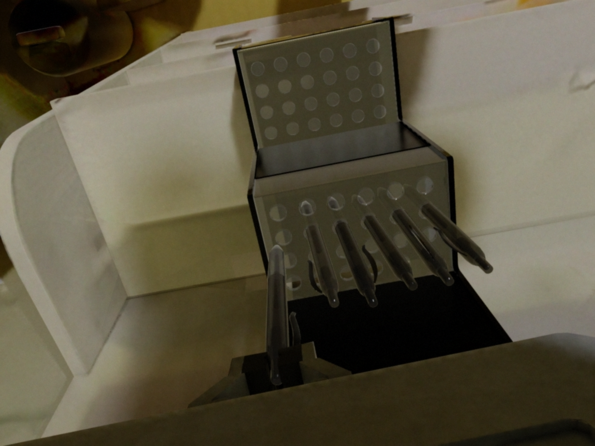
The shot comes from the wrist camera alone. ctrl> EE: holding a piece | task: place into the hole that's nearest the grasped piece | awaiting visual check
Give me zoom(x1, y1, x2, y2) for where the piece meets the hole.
zoom(230, 200, 330, 300)
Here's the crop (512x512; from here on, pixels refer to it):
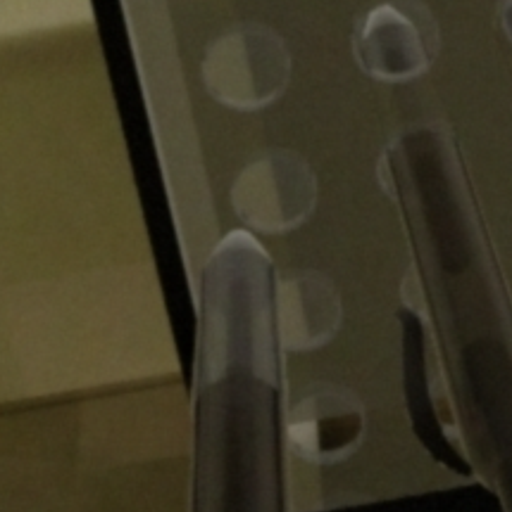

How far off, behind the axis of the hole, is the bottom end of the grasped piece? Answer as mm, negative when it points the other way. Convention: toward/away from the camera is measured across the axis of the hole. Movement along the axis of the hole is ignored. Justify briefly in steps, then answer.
Leading end at [239, 240], hole at [274, 195]
Gap along the axis ≈ 13.5 mm
Pushed straight in, it lands at [238, 194]
Its miss has a component of 2.4 px toward the viewer
Scale that way ≈ 6.45 px/mm
Offset = 2.4 / 6.45 = 0.4 mm
Answer: -0.4

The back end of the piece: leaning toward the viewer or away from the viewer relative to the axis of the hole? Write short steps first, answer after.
If it were straight, the piece would be seen about 28° from end-on
It's seen about 21° from end-on
Its back end leans 28 - 21 = 7° toward the viewer, so its leading end points away from the viewer
Answer: Toward

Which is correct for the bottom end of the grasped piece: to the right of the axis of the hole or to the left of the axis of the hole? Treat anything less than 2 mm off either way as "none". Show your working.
Leading end at [239, 240], hole at [274, 195]
Gap along the axis ≈ 13.5 mm
Pushed straight in, it lands at [238, 194]
Its miss has a component of 35.5 px to the left
Scale that way ≈ 7.26 px/mm
Offset = 35.5 / 7.26 = 4.9 mm
Answer: Left
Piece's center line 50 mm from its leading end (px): [239, 399]
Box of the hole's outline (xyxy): [234, 160, 313, 230]
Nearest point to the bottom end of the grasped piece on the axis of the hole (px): [276, 241]
